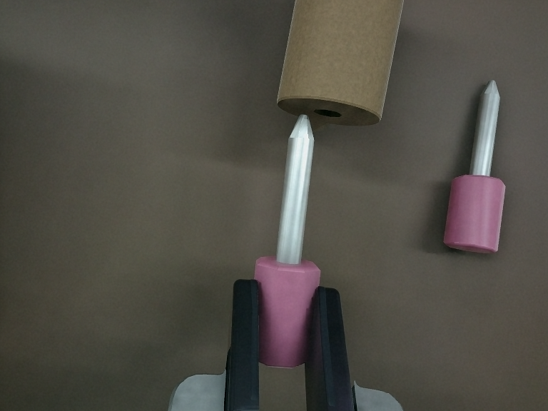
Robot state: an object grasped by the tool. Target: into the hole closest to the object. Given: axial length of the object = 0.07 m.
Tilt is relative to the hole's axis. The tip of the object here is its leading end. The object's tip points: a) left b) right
a
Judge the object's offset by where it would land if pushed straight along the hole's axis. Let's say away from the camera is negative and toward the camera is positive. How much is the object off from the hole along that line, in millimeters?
+2.9 mm
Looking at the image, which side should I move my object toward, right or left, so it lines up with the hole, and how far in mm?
Right, 6.6 mm
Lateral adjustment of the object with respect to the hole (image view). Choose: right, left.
Right
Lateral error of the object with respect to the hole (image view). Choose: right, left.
Left
